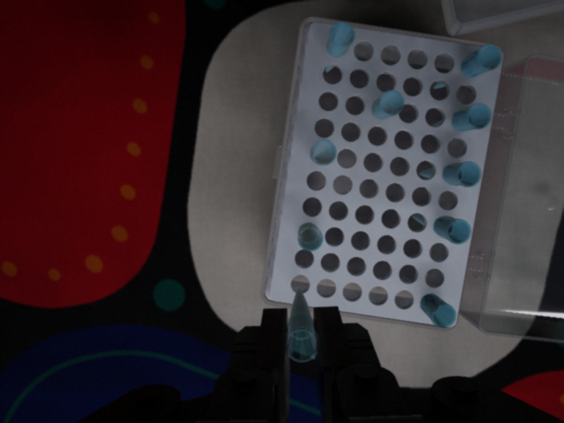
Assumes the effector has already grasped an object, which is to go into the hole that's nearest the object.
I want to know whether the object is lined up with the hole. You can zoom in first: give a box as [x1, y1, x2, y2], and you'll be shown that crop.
[260, 240, 360, 340]
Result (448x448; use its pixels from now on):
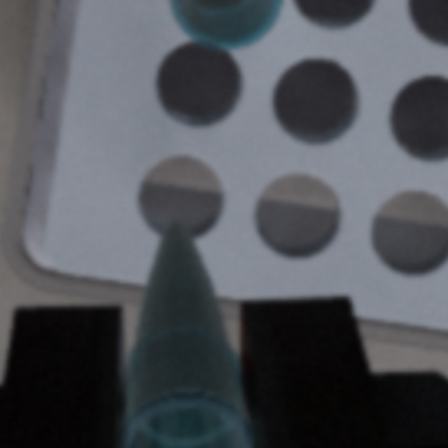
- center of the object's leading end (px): (176, 227)
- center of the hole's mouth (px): (181, 197)
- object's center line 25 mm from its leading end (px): (179, 292)
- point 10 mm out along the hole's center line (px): (184, 221)
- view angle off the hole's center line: 12°
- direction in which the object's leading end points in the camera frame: [0.02, -0.06, 1.00]
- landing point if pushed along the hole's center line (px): (174, 217)
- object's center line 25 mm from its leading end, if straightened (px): (184, 298)
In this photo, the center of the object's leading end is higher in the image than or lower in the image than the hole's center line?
lower
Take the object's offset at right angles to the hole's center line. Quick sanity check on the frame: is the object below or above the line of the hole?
Below
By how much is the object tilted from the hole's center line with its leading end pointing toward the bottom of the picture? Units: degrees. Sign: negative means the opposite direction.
+1
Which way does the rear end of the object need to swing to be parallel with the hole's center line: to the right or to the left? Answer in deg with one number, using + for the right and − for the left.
+1
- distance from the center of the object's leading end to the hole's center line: 1.9 mm
